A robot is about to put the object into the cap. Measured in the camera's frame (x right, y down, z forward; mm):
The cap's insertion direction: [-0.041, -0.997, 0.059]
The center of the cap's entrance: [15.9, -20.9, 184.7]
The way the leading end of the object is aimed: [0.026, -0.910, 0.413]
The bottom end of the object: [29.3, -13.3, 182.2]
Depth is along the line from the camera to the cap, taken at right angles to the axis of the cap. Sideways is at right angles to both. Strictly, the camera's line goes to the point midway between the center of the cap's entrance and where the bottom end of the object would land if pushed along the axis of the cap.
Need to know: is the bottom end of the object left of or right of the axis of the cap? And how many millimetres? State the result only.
13 mm right

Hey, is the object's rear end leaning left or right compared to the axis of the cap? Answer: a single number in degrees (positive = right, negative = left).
-1

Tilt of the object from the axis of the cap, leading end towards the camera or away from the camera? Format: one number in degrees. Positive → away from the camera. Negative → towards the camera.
21
